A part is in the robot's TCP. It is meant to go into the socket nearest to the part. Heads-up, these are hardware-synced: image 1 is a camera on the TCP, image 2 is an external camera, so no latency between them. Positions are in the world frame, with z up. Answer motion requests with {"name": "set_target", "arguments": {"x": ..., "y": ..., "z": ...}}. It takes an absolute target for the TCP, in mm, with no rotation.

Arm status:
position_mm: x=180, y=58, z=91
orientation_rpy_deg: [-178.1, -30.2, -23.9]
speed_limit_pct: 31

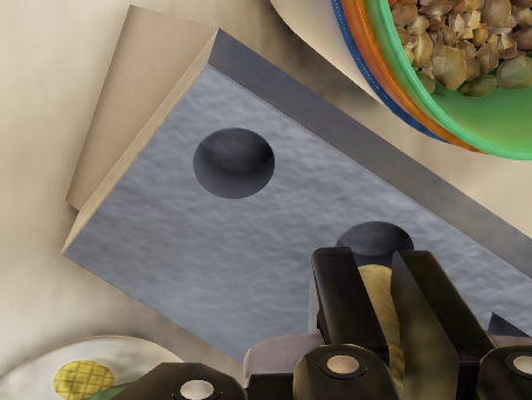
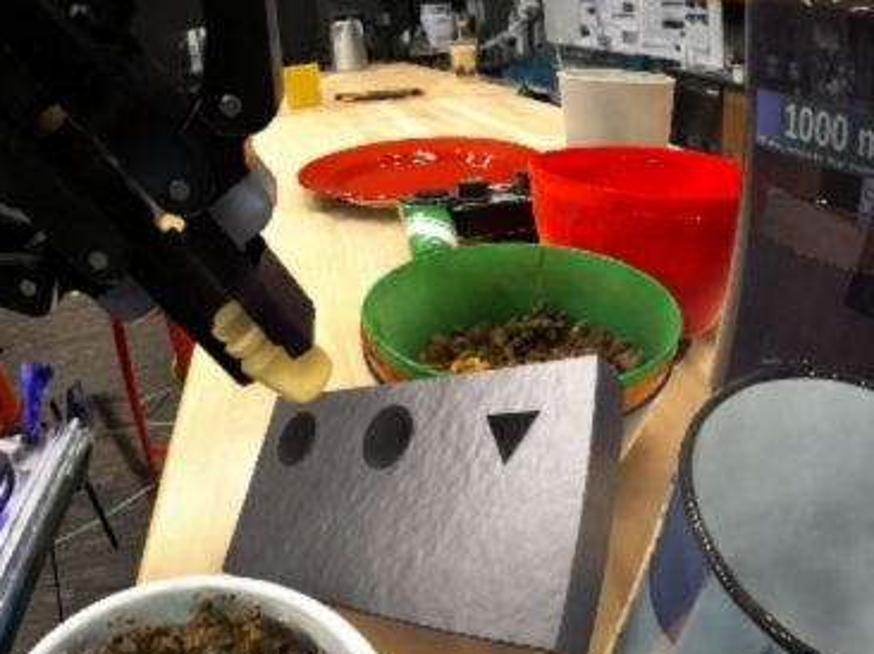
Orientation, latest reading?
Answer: [-178.1, -30.2, -23.9]
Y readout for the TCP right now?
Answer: 58 mm
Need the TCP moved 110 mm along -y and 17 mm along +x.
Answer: {"name": "set_target", "arguments": {"x": 197, "y": -52, "z": 91}}
